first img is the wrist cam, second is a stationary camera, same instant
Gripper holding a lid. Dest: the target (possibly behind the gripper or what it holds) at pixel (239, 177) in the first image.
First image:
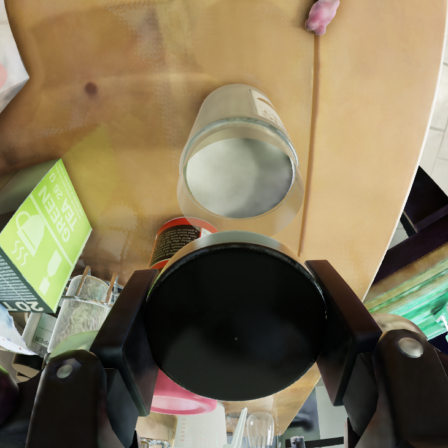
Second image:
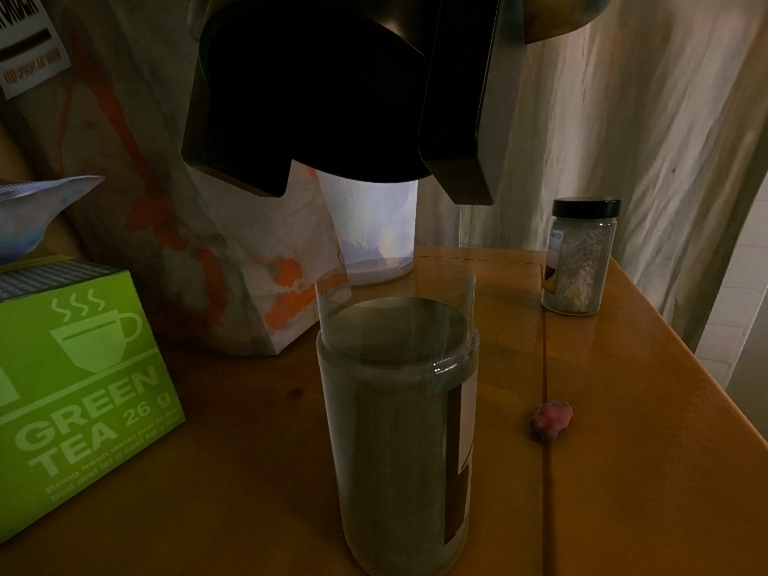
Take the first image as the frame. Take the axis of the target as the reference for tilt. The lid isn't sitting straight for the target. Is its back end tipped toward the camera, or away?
Toward

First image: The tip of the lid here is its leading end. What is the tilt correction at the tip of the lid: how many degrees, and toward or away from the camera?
28° toward the camera

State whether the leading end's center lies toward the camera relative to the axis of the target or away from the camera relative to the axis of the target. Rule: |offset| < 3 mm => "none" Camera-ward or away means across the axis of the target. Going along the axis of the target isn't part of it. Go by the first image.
Away

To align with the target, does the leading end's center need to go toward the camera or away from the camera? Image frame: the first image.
Toward
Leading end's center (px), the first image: [235, 312]
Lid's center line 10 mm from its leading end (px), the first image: [235, 332]
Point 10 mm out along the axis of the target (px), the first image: [240, 191]
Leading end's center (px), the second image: [339, 127]
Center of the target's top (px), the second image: [396, 322]
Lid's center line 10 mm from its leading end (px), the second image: [350, 76]
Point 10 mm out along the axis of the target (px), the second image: [394, 287]
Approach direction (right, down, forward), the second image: [0.05, 0.94, 0.34]
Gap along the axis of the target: 46 mm
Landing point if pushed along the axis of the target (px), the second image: [359, 346]
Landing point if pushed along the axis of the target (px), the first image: [234, 210]
